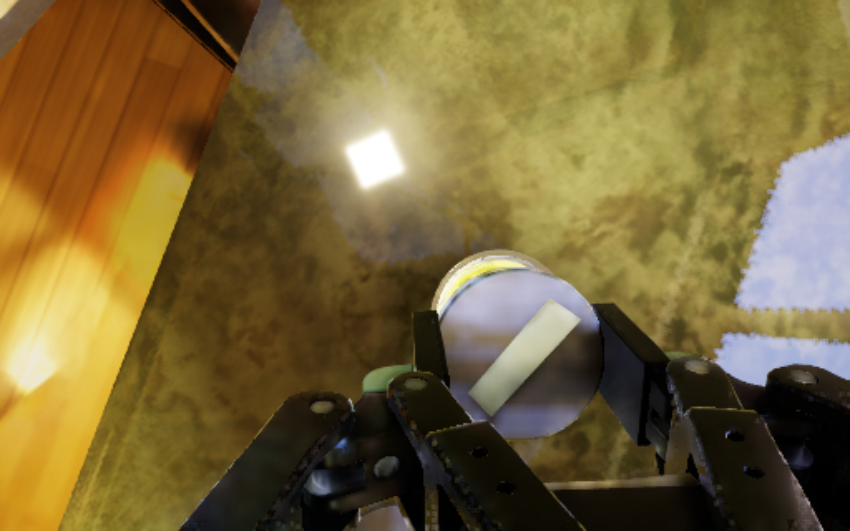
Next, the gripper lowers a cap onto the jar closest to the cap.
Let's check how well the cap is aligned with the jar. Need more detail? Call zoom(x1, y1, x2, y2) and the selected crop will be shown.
zoom(400, 240, 690, 530)
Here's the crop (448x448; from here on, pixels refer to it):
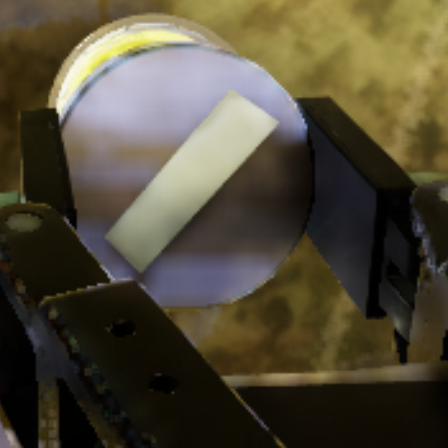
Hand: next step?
Tilt the cap's tail end 3° left and 3° up in the image, pivoting on its leading end. Shift the cap 3 mm left and 8 mm up in the image. Then push it straight on.
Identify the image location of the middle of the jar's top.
[158, 122]
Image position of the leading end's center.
[174, 166]
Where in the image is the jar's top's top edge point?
[157, 15]
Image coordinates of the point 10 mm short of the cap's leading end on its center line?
[184, 174]
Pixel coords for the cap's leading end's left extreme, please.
[47, 167]
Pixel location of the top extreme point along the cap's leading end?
[174, 39]
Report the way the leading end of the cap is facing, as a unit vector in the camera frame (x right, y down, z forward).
[-0.01, 0.01, 1.00]
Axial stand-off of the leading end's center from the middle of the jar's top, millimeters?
Hard to tell when looking along the axis: probably 0 to 16 mm. A look from the side would settle it.
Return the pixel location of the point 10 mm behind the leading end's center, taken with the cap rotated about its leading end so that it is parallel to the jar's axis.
[180, 171]
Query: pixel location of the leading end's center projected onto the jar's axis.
[160, 123]
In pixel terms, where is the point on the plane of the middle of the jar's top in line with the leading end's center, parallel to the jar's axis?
[172, 165]
